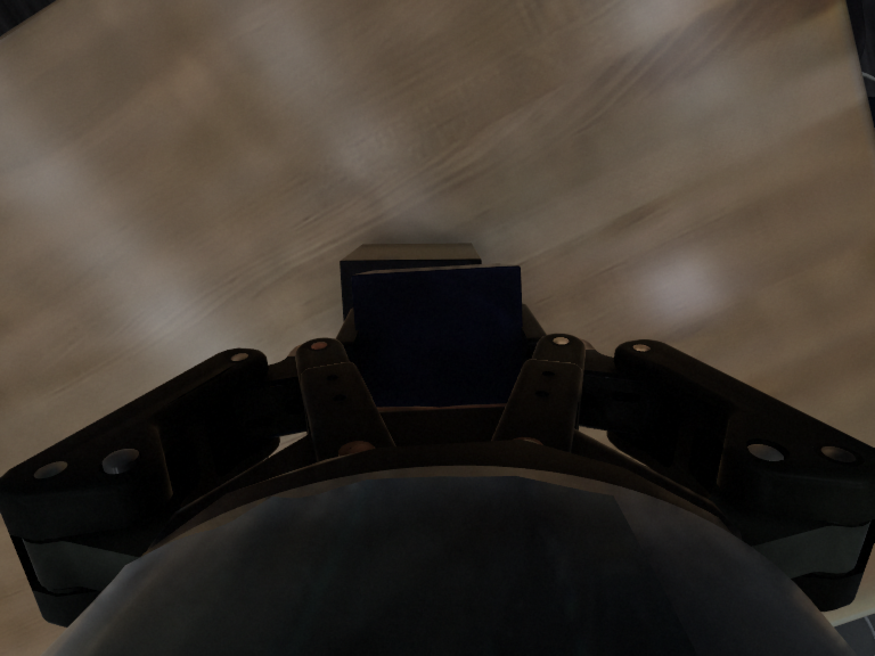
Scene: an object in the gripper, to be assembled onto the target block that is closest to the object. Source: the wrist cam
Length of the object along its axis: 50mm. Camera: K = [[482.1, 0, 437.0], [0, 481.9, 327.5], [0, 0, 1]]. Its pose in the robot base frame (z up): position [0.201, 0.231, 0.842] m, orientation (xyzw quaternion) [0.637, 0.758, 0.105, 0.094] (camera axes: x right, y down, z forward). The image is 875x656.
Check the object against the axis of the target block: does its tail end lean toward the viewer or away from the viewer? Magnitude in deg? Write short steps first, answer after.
If it were straight, the object would be seen about 16° from end-on
It's seen about 9° from end-on
Its tail end leans 16 - 9 = 7° toward the viewer, so its leading end points away from the viewer
Answer: Toward, 7°
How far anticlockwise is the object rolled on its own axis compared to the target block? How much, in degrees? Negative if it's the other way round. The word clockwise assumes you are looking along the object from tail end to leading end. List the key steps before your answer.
Across its leading end, its midline runs from (377, 332) to (501, 325)
Matched to the target block, that would run from (377, 329) to (501, 328)
So it's rolled about 3° anticlockwise
Answer: 3
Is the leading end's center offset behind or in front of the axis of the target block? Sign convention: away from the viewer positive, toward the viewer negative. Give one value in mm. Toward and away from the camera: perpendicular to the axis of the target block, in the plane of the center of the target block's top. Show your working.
Leading end at (439, 328), target block at (412, 328)
Gap along the axis ≈ 36.6 mm
Pushed straight on, it lands at (439, 307)
Its miss has a component of 24.3 px toward the viewer
Scale that way ≈ 2.03 px/mm
Offset = 24.3 / 2.03 = 12.0 mm
Answer: -12.0
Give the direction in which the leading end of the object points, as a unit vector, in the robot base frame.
[0.13, 0.02, -0.99]
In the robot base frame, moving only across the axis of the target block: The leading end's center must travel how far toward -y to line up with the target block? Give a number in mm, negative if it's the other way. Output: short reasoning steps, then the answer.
Move to the right ≈ -11.8 mm, along [-0.05, 1.00, 0.00]
Move away from the viewer ≈ 12.0 mm, along [1.00, 0.05, 0.00]
y: -11.8 × 1.0 + 12.0 × 0.05 = -11.2 mm
Answer: 11.2
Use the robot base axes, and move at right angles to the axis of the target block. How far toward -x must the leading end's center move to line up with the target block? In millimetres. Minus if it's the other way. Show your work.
Move to the right ≈ -11.8 mm, along [-0.05, 1.00, 0.00]
Move away from the viewer ≈ 12.0 mm, along [1.00, 0.05, 0.00]
x: -11.8 × -0.05 + 12.0 × 1.0 = 12.6 mm
Answer: -12.6
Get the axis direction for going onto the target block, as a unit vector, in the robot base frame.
[0.00, 0.00, -1.00]
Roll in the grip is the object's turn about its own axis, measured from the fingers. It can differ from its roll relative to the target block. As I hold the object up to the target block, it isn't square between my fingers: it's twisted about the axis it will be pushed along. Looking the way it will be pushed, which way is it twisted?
Counterclockwise
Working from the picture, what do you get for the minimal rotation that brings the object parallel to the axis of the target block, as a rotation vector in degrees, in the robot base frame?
[-1, 8, 0]
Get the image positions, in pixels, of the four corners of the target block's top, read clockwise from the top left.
(338, 260), (482, 258), (480, 391), (347, 392)
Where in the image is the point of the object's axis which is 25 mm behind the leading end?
(439, 339)
